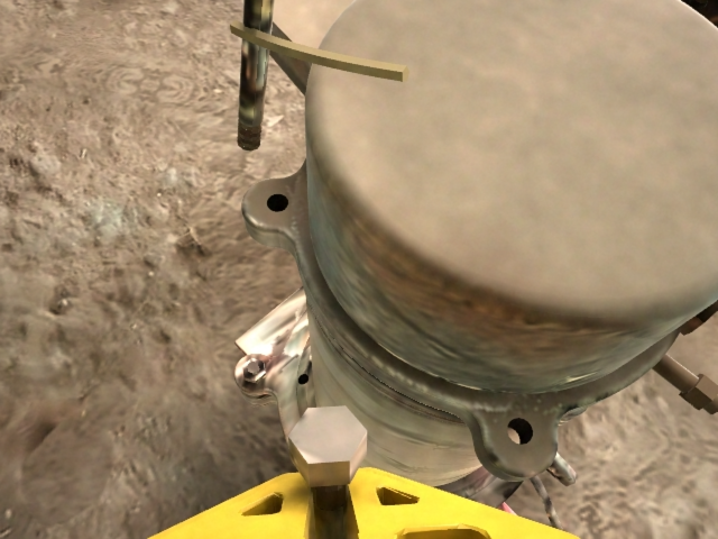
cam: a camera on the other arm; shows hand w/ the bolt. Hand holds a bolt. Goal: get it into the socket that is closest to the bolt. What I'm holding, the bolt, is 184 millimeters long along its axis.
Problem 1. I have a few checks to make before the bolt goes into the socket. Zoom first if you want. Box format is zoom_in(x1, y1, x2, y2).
zoom_in(140, 30, 380, 270)
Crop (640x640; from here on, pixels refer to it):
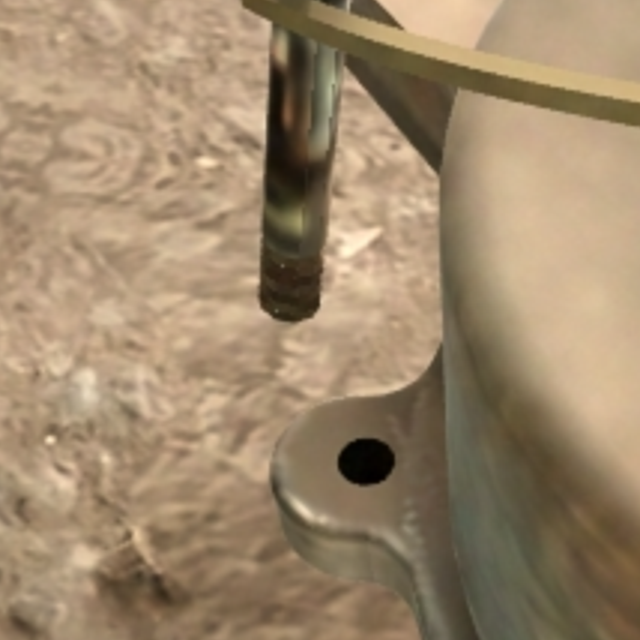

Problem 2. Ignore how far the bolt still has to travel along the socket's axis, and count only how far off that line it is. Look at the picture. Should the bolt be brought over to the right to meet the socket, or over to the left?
right

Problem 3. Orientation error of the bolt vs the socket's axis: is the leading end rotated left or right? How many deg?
Left, 11 degrees

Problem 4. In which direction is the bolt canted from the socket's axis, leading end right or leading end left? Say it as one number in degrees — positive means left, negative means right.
11

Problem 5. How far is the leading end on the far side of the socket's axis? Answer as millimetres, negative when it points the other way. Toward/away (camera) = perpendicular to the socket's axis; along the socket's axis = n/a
-1

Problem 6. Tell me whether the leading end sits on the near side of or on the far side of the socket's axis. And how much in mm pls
Near side, 1 mm

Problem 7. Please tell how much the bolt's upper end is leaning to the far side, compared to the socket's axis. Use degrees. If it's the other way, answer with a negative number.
5

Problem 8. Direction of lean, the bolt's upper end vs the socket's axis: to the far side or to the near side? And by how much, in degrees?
Far side, 5 degrees

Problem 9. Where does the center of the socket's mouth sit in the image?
(366, 461)

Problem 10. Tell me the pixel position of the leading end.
(289, 304)

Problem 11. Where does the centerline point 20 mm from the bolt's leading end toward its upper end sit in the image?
(303, 108)

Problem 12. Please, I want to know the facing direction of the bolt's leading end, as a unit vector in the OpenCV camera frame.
[-0.21, 0.56, 0.80]

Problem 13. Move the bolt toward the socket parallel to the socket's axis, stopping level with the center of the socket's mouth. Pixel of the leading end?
(324, 479)
